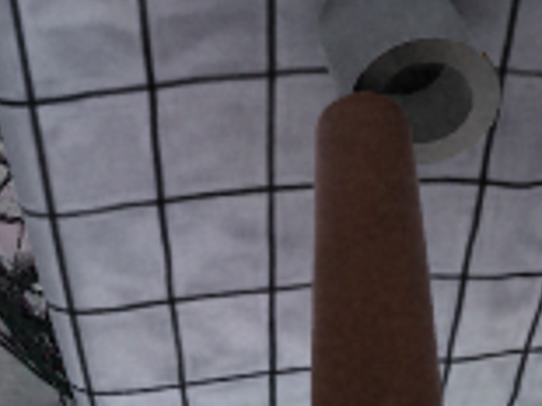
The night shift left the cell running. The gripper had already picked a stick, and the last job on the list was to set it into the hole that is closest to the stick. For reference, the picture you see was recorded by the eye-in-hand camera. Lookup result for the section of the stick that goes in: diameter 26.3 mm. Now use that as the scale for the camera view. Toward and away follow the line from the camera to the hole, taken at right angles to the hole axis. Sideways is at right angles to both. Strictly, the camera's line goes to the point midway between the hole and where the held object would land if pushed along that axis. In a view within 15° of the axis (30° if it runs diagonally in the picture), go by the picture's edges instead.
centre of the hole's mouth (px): (425, 103)
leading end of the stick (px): (363, 129)
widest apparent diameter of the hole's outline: 98 px
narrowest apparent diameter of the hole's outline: 79 px
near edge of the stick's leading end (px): (345, 92)
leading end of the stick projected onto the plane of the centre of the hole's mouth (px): (361, 124)
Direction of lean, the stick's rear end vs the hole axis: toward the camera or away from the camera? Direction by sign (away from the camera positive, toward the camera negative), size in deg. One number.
-4.1
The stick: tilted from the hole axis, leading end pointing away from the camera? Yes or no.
yes
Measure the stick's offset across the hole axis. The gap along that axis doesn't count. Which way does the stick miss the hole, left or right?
left
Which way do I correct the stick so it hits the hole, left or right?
right
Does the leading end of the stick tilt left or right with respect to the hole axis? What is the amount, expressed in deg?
right, 9.0 degrees
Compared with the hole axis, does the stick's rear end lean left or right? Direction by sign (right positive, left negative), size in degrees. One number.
-9.0
